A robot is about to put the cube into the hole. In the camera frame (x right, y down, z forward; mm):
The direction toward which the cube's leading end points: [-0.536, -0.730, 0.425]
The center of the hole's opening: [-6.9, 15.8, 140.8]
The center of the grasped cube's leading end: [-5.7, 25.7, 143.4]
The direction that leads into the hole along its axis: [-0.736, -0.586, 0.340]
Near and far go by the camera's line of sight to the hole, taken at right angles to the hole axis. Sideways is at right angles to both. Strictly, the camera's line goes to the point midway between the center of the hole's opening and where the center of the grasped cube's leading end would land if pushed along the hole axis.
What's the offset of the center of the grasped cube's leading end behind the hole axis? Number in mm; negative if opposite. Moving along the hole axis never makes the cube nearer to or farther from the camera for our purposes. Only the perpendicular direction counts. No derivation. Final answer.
+6

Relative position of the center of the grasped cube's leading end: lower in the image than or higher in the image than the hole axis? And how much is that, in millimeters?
6 mm lower

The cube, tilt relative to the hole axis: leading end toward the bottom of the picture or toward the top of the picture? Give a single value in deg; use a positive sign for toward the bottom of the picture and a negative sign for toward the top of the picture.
-14

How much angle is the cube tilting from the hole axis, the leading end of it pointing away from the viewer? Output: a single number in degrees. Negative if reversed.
+4
